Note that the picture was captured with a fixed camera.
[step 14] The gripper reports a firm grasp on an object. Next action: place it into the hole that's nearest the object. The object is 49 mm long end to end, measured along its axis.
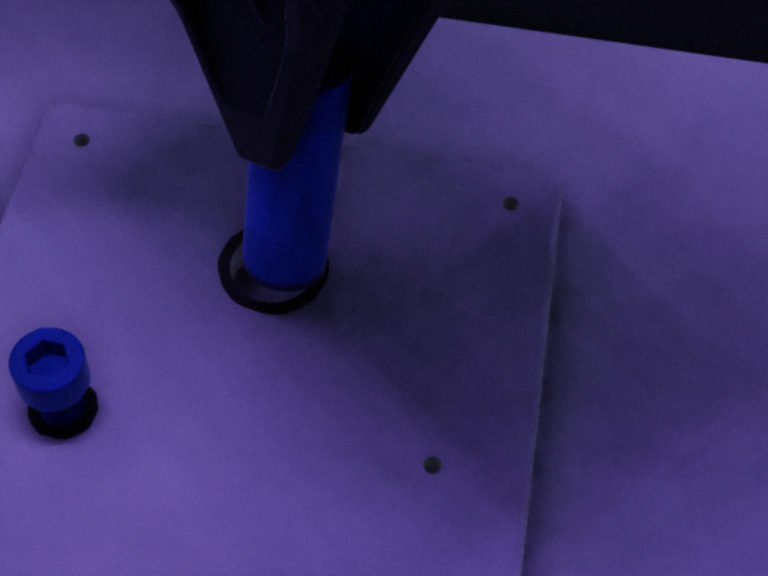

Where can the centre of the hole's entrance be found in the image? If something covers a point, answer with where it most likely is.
(273, 265)
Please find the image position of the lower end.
(284, 261)
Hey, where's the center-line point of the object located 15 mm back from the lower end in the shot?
(289, 206)
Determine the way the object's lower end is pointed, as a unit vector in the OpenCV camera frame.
[-0.12, 0.66, 0.74]
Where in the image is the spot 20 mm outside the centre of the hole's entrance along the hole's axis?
(269, 206)
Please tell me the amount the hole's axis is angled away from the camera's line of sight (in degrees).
33
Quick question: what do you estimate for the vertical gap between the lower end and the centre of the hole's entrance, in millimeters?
7.9
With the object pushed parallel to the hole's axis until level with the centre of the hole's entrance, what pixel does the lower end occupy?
(285, 284)
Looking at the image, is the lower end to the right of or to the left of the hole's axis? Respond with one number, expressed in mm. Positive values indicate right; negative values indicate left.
+2.1
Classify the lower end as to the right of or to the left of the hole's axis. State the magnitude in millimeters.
2.1 mm right
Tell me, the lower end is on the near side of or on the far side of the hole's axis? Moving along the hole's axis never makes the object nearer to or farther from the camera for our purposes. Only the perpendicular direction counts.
near side
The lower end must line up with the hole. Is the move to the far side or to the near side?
far side
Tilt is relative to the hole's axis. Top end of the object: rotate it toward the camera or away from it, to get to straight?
Toward
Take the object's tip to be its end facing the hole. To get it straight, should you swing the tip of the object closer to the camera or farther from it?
farther
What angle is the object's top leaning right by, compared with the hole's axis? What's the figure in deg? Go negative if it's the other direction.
+6
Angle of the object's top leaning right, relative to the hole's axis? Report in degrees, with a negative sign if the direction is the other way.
+6
